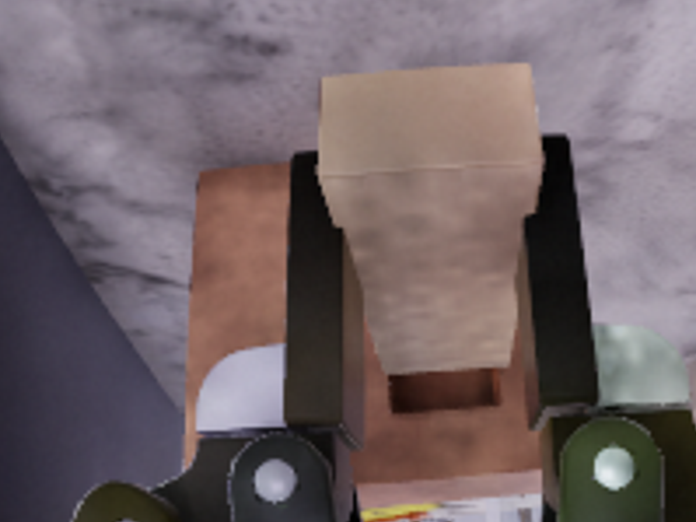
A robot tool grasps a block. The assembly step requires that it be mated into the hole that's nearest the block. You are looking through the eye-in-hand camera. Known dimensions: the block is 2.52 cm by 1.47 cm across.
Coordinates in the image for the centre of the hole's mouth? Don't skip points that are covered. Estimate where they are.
(443, 377)
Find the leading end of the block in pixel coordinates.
(444, 336)
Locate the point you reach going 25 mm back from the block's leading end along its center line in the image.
(440, 287)
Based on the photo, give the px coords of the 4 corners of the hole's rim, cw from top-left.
(385, 349), (494, 341), (502, 405), (390, 414)
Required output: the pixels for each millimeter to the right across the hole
3.9
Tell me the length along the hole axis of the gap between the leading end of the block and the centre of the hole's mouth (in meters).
0.0417 m
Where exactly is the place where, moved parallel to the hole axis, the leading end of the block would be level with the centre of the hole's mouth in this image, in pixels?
(439, 404)
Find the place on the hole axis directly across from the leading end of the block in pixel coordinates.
(450, 303)
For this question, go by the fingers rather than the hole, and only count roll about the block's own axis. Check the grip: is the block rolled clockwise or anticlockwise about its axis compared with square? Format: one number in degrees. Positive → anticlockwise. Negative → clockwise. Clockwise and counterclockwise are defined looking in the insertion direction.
1
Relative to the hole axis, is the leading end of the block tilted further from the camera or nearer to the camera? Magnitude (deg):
Further, 5°
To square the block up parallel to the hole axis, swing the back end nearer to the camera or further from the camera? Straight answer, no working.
Further
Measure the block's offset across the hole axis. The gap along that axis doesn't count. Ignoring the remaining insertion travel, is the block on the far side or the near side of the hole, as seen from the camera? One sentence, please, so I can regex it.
It is on the near side.
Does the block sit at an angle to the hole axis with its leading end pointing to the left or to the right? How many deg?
Right, 3°
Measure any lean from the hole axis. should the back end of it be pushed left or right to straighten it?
right
